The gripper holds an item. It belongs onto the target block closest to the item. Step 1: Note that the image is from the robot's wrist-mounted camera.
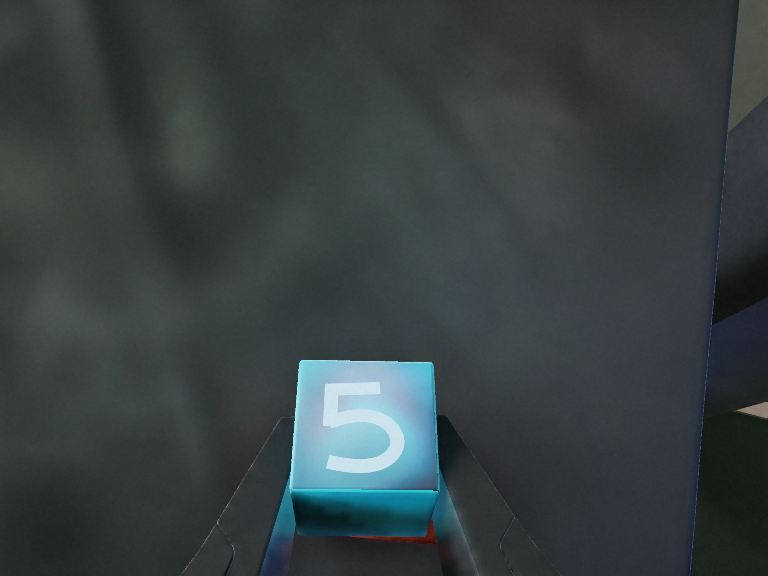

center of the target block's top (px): [385, 478]
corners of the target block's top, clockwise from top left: [333, 412], [447, 425], [439, 546], [319, 534]
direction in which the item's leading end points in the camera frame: [-0.05, 0.59, 0.81]
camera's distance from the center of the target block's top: 18.7 cm
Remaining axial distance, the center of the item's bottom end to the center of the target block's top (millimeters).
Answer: Hard to tell from nearly end-on: probably 6 to 25 mm. A look from the side would help.
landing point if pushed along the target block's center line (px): [360, 477]
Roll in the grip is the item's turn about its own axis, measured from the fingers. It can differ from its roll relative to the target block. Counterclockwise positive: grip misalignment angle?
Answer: -2°
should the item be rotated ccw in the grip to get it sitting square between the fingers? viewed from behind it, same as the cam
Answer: yes
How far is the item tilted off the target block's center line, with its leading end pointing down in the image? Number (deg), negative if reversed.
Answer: +17
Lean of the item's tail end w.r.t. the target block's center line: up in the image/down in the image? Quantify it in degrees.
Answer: up, 17°
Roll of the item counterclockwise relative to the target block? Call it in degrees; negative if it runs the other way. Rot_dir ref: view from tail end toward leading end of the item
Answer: +5
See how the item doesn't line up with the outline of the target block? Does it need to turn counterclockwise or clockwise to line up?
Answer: clockwise
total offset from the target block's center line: 6.3 mm
